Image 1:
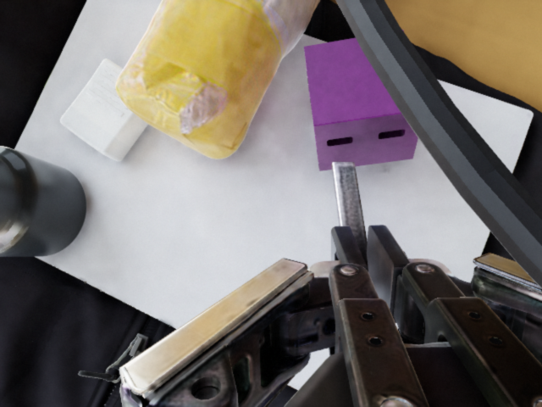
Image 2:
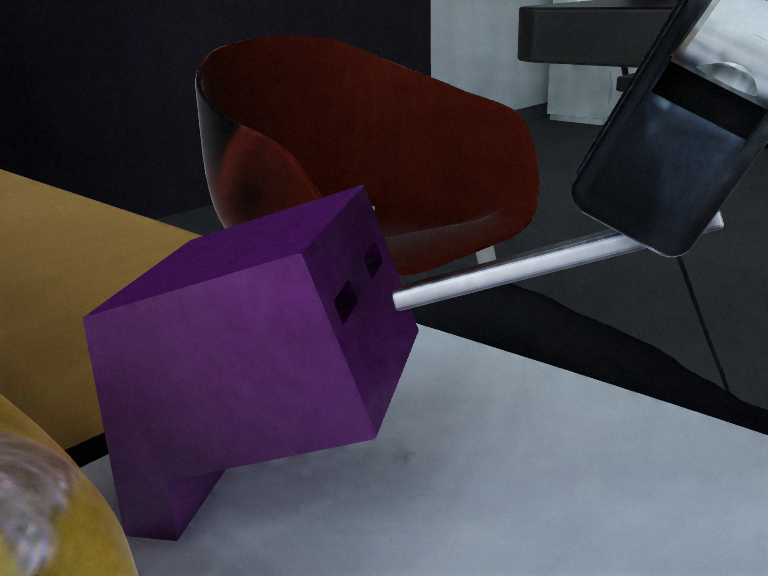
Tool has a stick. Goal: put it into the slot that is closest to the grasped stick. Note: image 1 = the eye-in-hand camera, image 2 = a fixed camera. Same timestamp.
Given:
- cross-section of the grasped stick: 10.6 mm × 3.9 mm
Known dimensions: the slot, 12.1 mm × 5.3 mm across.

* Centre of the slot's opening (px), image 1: (339,141)
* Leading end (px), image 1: (342,163)
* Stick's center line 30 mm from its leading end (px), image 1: (351,221)
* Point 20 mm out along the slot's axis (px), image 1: (345,178)
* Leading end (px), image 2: (399,297)
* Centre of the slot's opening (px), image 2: (346,301)
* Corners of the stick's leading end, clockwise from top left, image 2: (389,293), (404,283), (409,302), (395,312)
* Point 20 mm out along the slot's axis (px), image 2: (441,275)
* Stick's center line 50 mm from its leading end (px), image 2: (667,228)
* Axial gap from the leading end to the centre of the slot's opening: 11 mm
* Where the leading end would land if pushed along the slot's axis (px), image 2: (350,310)
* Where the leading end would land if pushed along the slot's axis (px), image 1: (339,144)

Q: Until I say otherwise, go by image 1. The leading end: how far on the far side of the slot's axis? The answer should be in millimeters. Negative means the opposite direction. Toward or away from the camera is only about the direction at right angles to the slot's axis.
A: 2

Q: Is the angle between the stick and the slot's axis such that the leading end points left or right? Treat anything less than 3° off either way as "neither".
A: neither

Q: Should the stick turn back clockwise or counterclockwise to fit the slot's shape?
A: counterclockwise

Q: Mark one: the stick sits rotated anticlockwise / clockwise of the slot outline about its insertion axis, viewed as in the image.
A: clockwise

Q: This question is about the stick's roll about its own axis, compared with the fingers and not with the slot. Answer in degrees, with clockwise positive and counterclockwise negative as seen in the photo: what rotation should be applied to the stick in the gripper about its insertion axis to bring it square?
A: -4.6°
